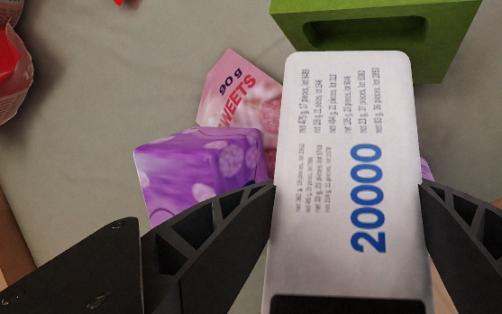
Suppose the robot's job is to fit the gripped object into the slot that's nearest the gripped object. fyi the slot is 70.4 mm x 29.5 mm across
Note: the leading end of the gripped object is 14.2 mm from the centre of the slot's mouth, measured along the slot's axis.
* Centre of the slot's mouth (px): [363, 34]
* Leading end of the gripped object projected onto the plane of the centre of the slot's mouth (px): [349, 36]

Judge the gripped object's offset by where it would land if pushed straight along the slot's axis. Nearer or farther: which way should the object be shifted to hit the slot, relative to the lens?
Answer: Nearer

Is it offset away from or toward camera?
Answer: Away

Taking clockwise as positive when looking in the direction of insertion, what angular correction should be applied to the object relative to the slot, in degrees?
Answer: -10°

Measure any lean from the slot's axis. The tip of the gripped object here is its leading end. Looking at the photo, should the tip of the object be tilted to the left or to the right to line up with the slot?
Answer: To the right.
